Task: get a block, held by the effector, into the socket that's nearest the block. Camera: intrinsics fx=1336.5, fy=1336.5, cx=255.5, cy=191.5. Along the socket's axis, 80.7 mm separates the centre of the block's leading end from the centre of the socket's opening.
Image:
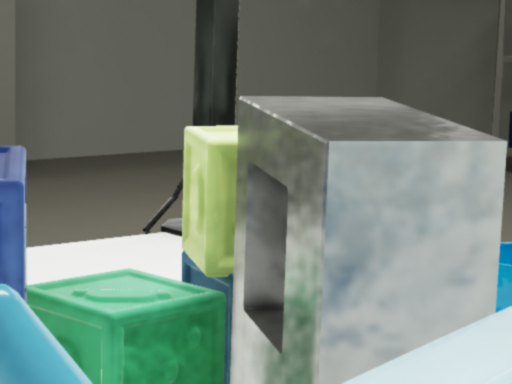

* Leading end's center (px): (25, 247)
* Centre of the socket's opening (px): (264, 252)
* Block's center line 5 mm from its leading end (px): (9, 247)
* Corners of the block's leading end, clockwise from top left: (26, 144), (26, 302), (25, 360), (24, 182)
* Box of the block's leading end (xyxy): [24, 144, 26, 360]
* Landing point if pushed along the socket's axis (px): (280, 242)
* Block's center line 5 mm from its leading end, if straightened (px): (9, 247)
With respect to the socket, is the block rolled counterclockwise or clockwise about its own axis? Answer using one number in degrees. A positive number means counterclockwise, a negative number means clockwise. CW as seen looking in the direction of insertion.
-3.0
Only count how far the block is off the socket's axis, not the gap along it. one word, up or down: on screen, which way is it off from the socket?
up
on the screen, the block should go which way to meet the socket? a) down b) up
a
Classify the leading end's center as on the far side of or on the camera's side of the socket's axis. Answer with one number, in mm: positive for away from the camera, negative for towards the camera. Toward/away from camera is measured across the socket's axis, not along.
-21.9
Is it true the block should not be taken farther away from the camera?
No
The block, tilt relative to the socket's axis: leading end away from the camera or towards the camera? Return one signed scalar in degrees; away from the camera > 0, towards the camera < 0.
-4.5
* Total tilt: 4.6°
